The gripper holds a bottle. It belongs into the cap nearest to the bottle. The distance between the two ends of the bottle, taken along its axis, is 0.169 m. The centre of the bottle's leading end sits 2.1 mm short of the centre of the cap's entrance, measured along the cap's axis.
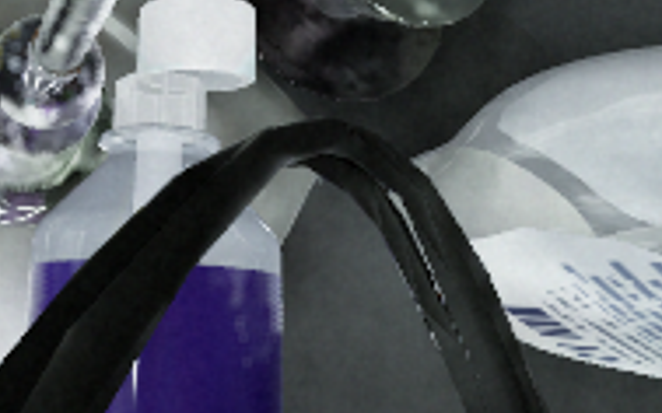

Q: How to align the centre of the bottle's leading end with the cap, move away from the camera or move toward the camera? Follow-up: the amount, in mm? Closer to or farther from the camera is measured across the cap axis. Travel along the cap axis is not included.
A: Hard to tell from this view: probably between 1.0 mm toward and 15.0 mm away. A closer look or another angle would help.
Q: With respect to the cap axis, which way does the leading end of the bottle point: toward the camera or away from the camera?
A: Away
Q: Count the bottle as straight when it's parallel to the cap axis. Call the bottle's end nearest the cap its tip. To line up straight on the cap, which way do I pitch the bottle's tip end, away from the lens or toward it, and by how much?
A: Toward the lens, 5.7°
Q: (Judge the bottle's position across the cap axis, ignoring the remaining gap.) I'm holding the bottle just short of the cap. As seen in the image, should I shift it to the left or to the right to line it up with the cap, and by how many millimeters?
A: To the right, 7.3 mm
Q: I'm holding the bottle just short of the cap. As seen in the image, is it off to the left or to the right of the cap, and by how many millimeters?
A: To the left, 7.3 mm
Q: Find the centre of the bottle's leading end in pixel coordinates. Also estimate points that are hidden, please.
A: (160, 84)
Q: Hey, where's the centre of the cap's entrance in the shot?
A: (195, 79)
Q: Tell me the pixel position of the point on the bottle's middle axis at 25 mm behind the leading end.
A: (156, 205)
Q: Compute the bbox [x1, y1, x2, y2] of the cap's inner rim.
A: [148, 69, 243, 89]
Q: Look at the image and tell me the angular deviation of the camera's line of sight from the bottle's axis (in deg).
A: 72.8°
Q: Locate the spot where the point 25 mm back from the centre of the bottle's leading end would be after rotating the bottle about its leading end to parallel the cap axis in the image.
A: (157, 207)
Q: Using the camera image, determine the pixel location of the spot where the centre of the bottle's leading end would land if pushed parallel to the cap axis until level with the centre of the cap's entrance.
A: (161, 75)
